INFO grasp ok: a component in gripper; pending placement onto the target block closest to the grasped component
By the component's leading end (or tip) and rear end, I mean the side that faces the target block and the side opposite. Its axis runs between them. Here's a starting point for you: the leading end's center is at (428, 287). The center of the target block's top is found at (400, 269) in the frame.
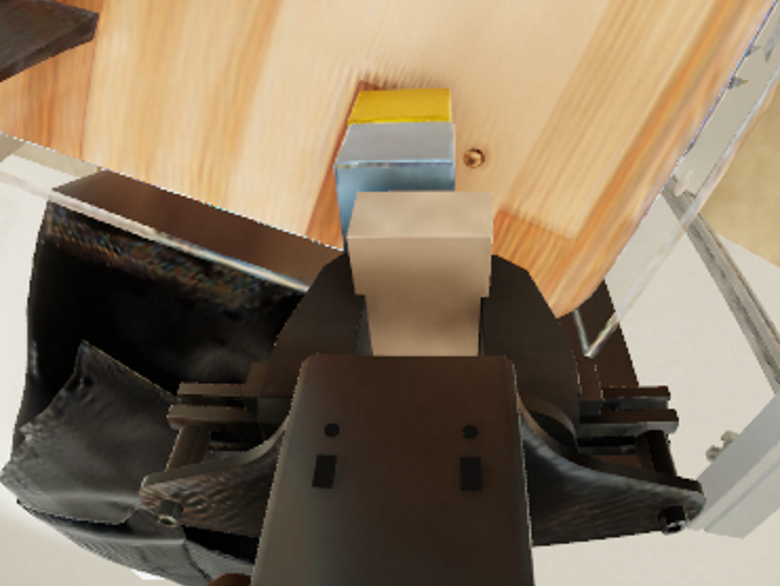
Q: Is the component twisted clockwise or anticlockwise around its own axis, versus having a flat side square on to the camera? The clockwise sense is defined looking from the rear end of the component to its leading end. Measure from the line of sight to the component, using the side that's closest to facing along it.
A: anticlockwise
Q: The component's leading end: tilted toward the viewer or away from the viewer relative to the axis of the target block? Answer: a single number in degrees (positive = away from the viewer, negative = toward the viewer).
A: -11
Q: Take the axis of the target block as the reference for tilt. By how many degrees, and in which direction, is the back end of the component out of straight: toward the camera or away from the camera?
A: 11°, away from the camera
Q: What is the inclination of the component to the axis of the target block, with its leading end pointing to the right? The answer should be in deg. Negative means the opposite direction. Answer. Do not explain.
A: -1
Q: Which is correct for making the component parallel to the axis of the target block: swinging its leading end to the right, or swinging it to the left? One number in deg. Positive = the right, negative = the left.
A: 1
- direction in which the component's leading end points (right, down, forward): [0.03, -0.75, 0.66]
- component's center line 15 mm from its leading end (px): (425, 334)
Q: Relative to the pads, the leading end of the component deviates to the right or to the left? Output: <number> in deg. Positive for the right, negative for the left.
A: 1
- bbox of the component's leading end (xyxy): [357, 190, 492, 361]
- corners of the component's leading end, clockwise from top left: (357, 190), (492, 190), (481, 361), (379, 359)
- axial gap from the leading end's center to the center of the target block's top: 0.0070 m
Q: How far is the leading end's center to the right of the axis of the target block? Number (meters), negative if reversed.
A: 0.0073
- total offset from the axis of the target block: 0.0073 m
